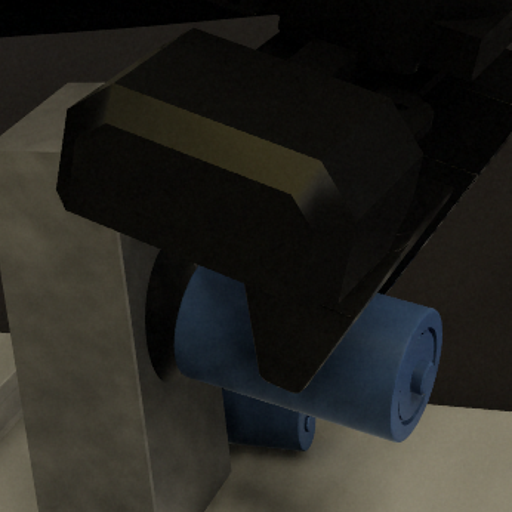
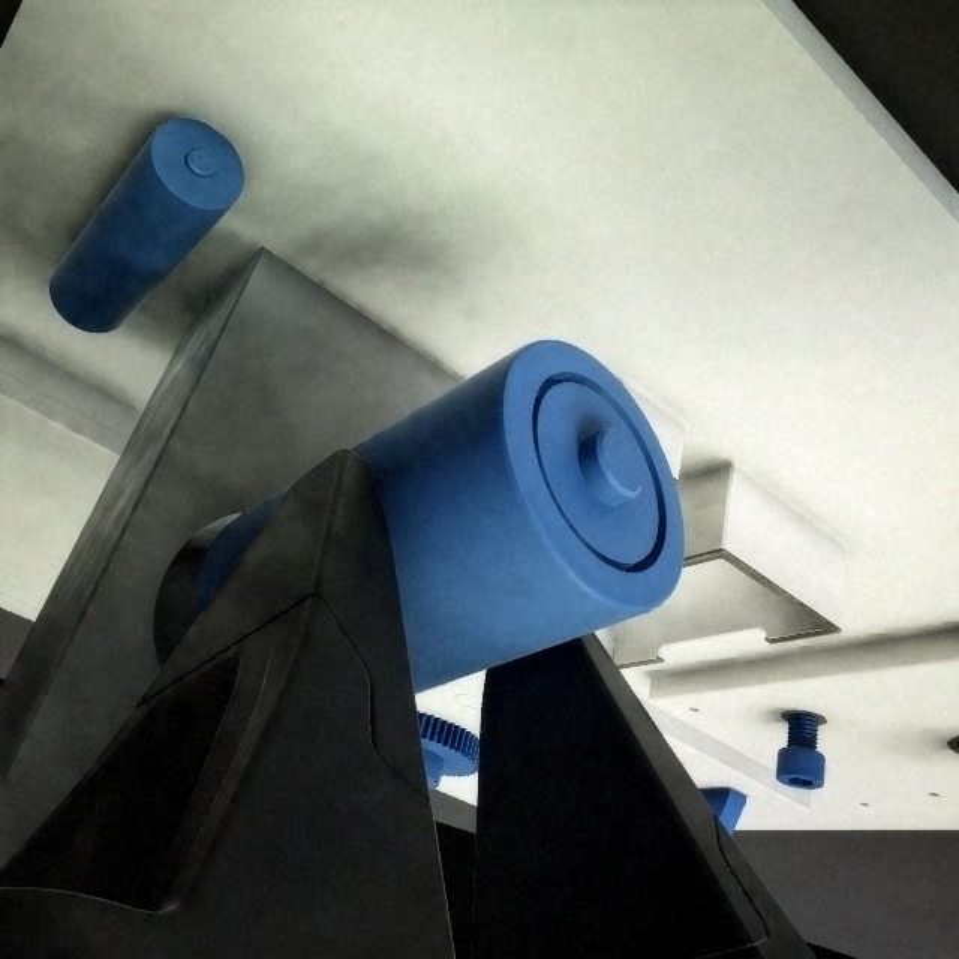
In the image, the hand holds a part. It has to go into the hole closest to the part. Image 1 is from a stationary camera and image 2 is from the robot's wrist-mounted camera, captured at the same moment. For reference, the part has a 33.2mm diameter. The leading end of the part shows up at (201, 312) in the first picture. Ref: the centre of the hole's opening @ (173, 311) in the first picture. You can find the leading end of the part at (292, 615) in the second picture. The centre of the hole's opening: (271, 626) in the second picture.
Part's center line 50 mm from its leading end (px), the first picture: (386, 367)
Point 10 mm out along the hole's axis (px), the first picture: (209, 313)
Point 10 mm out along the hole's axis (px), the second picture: (301, 614)
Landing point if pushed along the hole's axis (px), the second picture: (269, 624)
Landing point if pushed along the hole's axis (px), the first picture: (173, 310)
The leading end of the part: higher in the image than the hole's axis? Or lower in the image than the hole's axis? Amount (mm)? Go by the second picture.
Higher, 0.4 mm
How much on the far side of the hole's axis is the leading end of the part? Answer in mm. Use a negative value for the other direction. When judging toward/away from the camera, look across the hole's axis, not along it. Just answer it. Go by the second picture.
-0.2
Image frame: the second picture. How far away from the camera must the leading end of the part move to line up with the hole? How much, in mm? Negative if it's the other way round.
+0.2
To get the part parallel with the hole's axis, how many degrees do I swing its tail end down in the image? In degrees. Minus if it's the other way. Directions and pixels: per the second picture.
+3
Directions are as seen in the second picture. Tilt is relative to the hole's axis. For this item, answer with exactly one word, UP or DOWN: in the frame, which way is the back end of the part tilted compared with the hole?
UP
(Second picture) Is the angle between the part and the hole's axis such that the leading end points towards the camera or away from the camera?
Towards
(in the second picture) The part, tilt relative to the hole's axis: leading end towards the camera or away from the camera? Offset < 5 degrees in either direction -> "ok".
Towards
